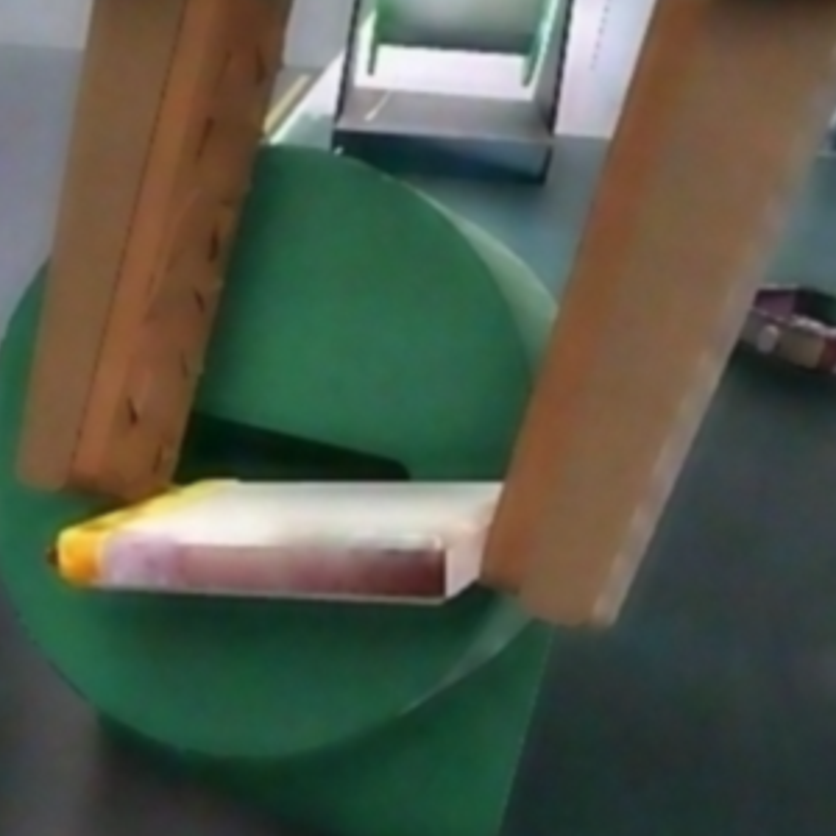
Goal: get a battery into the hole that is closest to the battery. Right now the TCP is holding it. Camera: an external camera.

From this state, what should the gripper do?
Tilt the battery's back end 12 degrees toward the top of the picture and 3 degrees to the near side, pivoting on its leading end. Twist it 13 degrees clockwise, as seen from its back end. Move the battery 3.4 mm toward the top of the picture and 11.9 mm to the far side. Then guide it straight in.

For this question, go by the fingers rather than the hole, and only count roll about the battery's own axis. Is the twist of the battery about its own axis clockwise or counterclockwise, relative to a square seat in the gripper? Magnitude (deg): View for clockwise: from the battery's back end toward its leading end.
13 degrees counterclockwise
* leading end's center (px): (361,503)
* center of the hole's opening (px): (225,468)
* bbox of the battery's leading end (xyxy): [197, 475, 546, 533]
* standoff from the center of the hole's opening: 2.4 mm
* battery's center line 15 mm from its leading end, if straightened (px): (290,511)
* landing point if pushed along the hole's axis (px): (370,502)
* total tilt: 12 degrees
